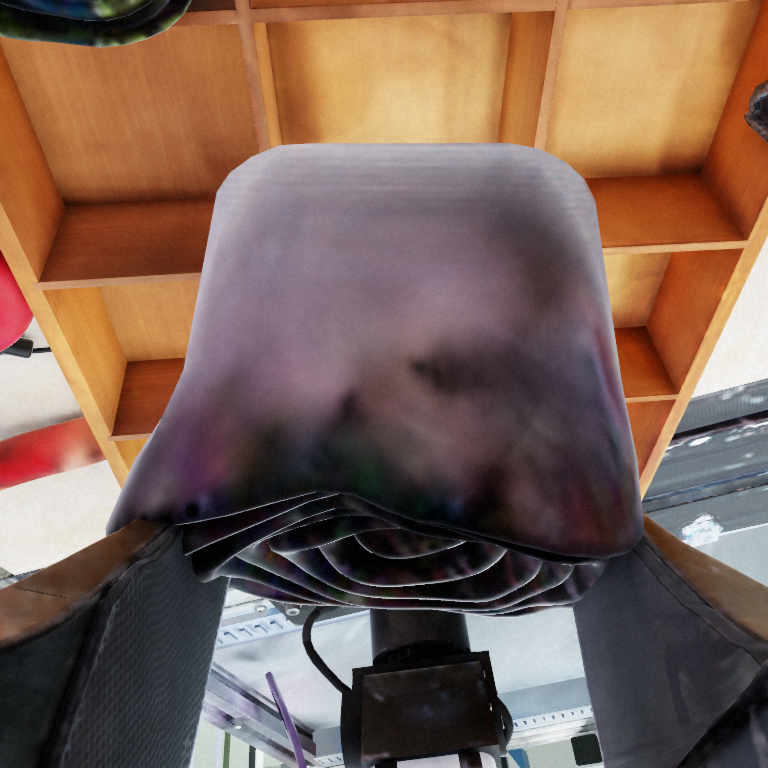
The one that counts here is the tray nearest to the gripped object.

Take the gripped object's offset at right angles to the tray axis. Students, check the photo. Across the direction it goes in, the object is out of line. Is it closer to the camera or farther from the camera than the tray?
Closer

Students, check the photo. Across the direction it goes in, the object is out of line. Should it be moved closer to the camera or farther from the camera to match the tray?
Farther

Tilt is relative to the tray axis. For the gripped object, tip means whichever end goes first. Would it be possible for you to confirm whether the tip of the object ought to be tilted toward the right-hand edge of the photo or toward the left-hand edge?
It ought to be tilted toward the left-hand edge.

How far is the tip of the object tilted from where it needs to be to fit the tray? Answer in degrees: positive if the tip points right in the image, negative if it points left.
+9°

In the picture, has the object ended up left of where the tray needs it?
Yes

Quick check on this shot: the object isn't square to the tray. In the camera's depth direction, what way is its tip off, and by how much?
Toward the camera, 14°

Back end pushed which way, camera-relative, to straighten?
Toward the camera.
